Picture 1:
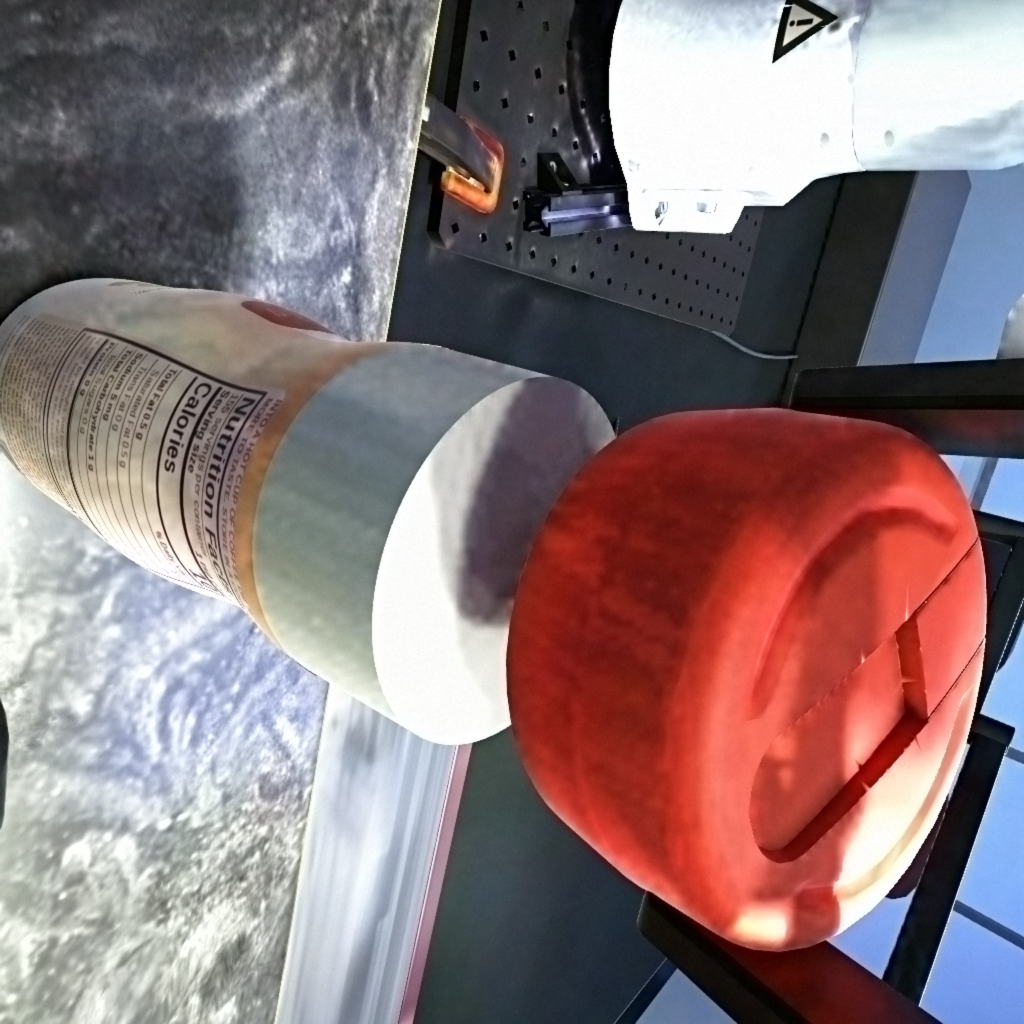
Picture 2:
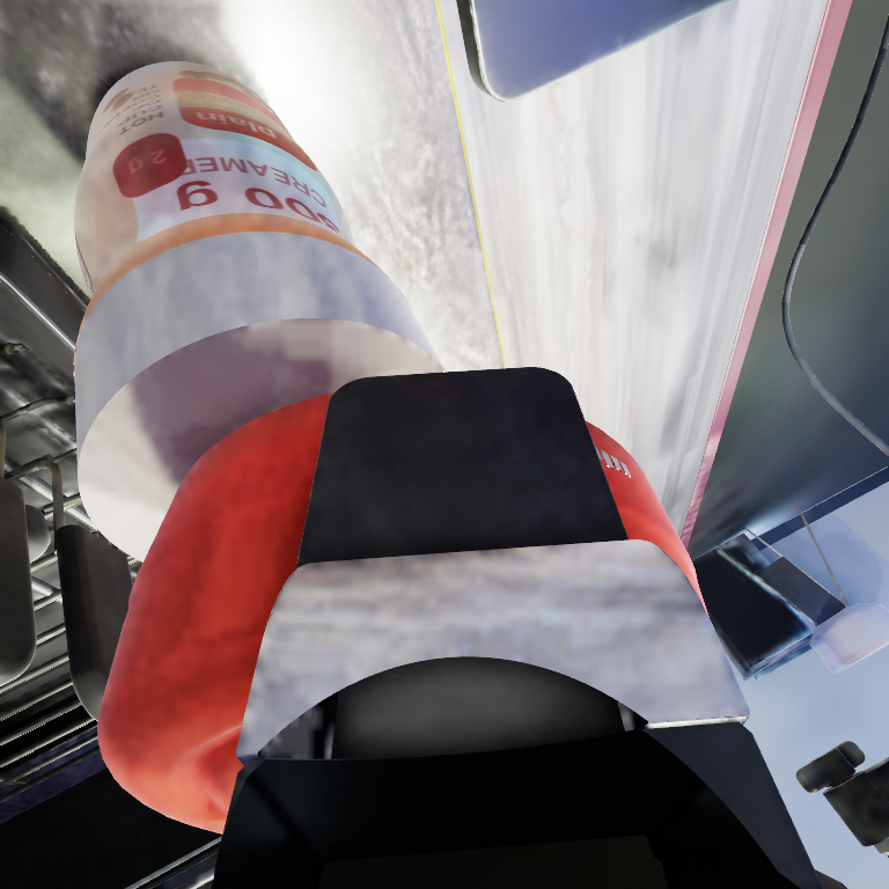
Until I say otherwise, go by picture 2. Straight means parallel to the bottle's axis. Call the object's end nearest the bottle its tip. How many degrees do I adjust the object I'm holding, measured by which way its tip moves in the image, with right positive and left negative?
-19°

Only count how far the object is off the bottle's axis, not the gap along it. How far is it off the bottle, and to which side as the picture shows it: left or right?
14 mm to the right

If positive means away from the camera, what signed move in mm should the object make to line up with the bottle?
-2 mm

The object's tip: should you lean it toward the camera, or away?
toward
